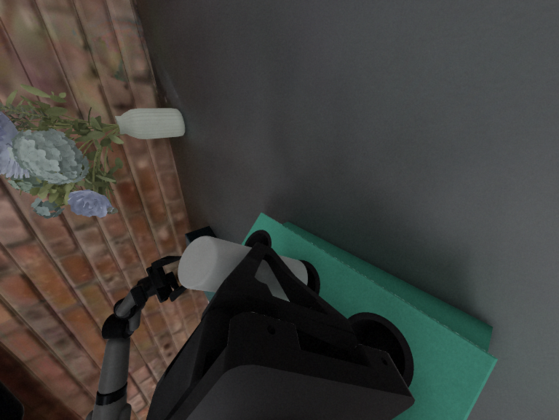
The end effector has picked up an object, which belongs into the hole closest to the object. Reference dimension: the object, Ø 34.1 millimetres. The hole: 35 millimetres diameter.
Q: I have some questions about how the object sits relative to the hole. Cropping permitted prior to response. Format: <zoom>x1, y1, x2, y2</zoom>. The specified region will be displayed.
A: <zoom>150, 160, 370, 380</zoom>
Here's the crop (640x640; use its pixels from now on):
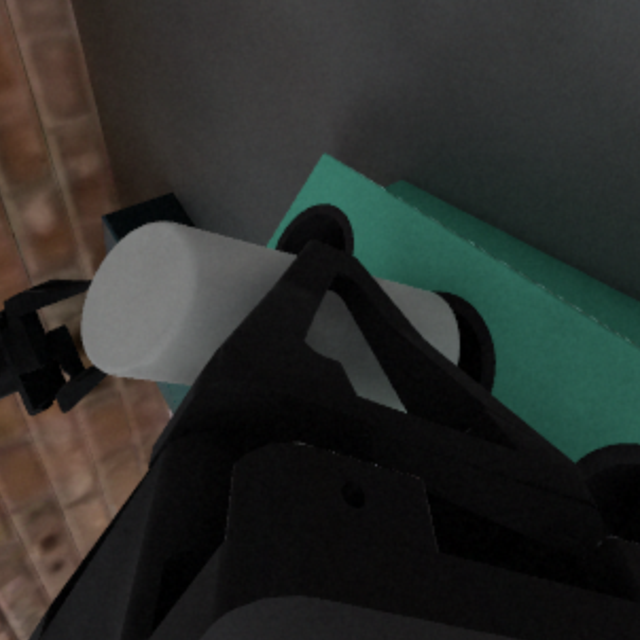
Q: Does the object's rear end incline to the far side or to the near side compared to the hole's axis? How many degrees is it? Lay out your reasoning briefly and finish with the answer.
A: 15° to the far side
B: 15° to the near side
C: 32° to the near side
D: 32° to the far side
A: If it were straight, the object would be seen about 35° from end-on
It's seen about 50° from end-on
Its rear end leans 50 - 35 = 15° to the far side, so its leading end points to the near side
So: A
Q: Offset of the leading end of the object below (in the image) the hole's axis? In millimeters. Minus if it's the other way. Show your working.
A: Leading end at (421, 350), hole at (429, 363)
Gap along the axis ≈ 5.0 mm
Pushed straight in, it lands at (430, 353)
Its miss has a component of 10.5 px toward the top of the picture
Scale that way ≈ 3.52 px/mm
Offset = 10.5 / 3.52 = 3.0 mm
So: -3.0
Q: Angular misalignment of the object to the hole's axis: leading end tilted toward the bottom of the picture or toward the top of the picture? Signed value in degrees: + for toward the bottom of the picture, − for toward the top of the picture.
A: -4
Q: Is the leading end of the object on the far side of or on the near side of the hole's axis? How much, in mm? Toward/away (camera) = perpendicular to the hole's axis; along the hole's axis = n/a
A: 0.6 mm to the far side
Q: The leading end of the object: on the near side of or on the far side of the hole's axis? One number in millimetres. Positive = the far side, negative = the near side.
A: 0.6
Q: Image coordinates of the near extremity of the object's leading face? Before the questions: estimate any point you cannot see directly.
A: (460, 362)
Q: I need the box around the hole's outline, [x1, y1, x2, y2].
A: [382, 304, 482, 428]
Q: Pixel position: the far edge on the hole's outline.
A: (384, 350)
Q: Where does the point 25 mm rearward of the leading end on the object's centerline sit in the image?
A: (351, 336)
